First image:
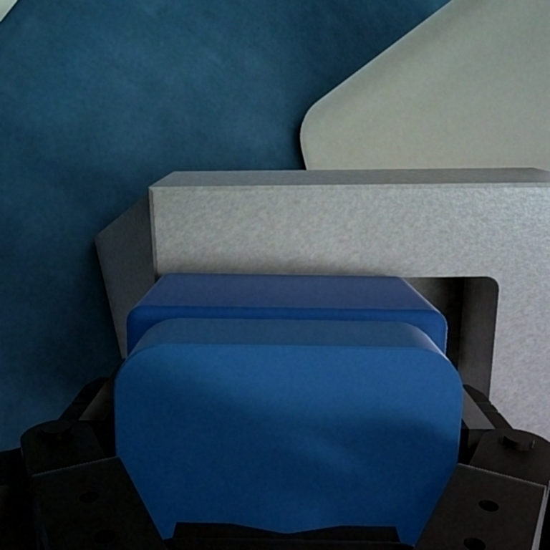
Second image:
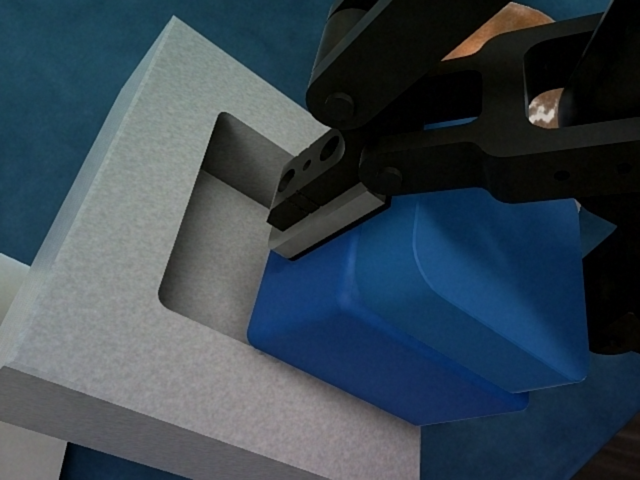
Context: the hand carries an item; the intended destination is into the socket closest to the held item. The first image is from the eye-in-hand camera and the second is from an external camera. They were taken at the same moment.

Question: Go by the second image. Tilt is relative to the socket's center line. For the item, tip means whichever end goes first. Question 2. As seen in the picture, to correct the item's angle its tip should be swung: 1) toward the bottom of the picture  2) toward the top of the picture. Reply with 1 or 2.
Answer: 1
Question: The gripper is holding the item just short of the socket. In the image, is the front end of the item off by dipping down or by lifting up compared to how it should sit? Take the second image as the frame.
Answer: up
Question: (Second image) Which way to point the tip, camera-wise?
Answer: Toward the camera.
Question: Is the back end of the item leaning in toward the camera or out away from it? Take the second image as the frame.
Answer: toward
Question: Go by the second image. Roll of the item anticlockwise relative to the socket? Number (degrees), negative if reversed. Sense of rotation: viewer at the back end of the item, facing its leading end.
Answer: -2
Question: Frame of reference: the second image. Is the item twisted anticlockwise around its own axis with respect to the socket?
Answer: no
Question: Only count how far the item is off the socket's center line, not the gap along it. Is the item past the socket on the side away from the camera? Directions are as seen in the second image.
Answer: Yes
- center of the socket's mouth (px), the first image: (366, 396)
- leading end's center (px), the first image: (281, 392)
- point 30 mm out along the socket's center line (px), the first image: (386, 456)
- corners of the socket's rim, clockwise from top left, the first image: (240, 279), (500, 276), (479, 501), (246, 504)
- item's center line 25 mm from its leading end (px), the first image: (283, 434)
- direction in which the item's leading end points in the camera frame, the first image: [-0.01, -0.19, 0.98]
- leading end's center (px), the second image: (358, 287)
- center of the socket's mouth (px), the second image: (292, 249)
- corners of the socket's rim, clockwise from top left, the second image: (220, 107), (382, 214), (368, 399), (154, 302)
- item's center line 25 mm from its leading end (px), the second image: (419, 262)
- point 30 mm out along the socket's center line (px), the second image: (362, 204)
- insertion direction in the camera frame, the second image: [-0.63, 0.39, 0.67]
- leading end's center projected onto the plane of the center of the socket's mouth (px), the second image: (351, 291)
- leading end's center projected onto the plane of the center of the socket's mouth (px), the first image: (280, 387)
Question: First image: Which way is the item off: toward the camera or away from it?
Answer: Toward the camera, 7 mm.
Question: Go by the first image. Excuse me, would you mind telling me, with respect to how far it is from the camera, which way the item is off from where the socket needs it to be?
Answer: Too near the camera
